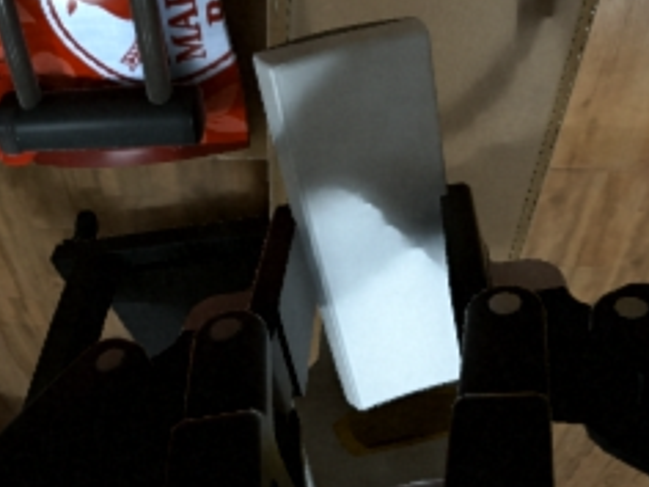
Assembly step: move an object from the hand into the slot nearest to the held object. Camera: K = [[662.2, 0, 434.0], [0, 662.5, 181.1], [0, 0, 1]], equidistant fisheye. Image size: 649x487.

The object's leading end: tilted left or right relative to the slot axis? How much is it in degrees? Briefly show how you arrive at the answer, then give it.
Leading end at (408, 386)
50 mm back along its center line: (376, 225)
If it were straight, that would be at (436, 249)
The difference has a component of 65.6 px left
At about 5.01 px/mm, that's 65.6 / 5.01 = 13.1 mm
Its rear end leans asin(13.1 / 50) = 15° that way, so its leading end points right
So: Right, 15 degrees

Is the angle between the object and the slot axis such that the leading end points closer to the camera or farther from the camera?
Closer

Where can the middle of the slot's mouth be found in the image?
(413, 416)

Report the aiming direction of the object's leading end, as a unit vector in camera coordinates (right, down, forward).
[0.11, 0.85, 0.52]

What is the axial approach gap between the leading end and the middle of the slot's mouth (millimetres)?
17.1 mm

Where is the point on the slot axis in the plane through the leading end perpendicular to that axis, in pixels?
(421, 383)

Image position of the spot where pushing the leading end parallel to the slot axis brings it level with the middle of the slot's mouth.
(401, 418)

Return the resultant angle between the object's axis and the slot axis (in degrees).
16 degrees
